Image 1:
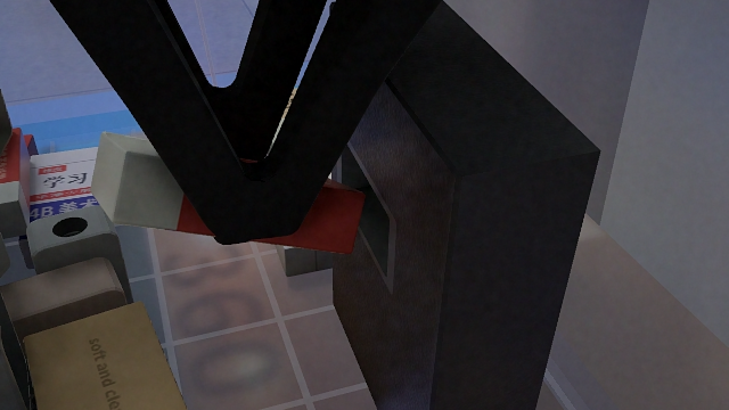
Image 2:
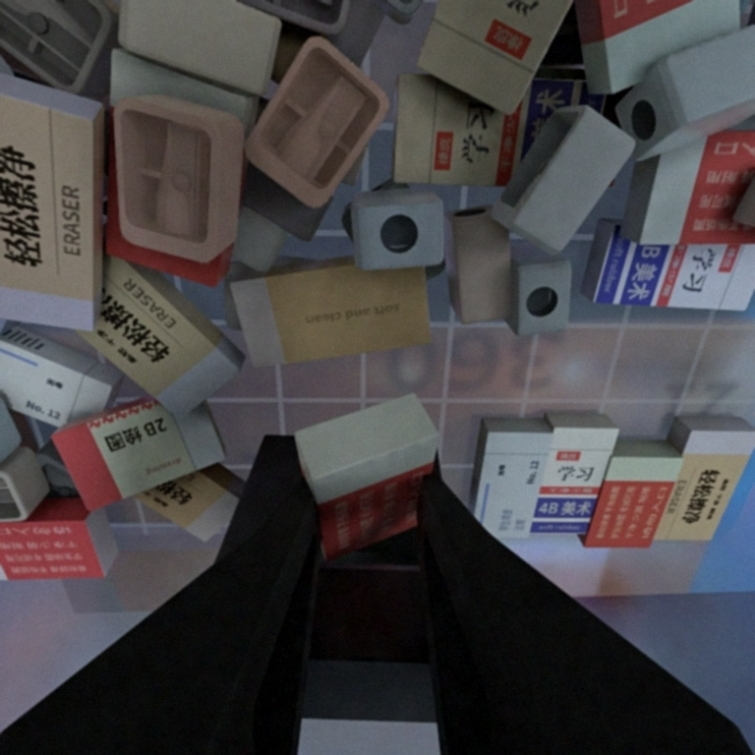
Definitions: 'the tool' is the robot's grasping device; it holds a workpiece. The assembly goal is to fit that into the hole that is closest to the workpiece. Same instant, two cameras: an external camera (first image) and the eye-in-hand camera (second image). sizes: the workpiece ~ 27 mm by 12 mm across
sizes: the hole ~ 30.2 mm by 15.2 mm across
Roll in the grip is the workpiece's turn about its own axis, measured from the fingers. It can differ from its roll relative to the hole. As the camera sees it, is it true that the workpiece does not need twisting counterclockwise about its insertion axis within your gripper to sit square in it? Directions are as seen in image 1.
Yes

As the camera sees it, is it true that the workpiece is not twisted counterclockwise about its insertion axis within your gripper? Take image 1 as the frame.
No

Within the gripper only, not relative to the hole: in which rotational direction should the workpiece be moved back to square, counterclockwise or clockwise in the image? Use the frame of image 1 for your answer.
Clockwise

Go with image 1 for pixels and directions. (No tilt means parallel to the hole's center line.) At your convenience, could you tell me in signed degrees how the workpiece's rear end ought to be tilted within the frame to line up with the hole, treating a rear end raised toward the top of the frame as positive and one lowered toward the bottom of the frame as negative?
-18°

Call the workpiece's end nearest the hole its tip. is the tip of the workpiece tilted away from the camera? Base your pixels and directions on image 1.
yes

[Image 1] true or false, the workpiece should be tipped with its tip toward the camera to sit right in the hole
true

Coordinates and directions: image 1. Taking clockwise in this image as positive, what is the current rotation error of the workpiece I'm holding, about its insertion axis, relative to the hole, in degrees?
-24°

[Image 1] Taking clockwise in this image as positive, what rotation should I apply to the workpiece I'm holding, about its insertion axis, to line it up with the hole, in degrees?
+24°
